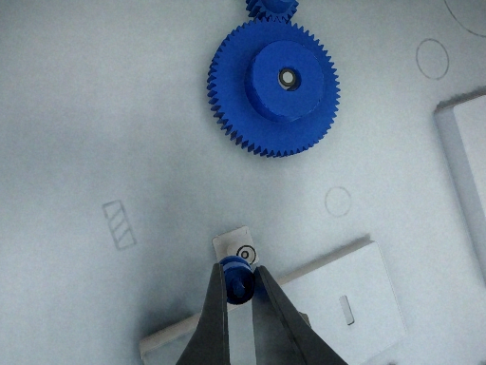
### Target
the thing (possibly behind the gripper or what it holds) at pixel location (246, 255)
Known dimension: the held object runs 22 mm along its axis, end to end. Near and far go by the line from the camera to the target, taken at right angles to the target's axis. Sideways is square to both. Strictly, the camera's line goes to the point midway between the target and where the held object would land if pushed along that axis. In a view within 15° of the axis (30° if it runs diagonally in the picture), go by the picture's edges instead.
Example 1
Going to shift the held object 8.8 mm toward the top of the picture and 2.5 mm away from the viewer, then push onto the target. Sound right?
No. Tilt the held object's back end 7.7° toward the top of the picture and 6.8° away from the viewer, pivoting on its leading end. Then make that move, and guide it straight on.
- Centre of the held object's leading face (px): [232, 274]
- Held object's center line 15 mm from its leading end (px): [237, 285]
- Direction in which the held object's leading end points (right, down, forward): [-0.13, 0.00, 0.99]
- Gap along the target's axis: 3.8 mm
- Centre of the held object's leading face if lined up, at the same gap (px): [249, 257]
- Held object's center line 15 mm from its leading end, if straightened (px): [244, 282]
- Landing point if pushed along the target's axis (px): [230, 272]
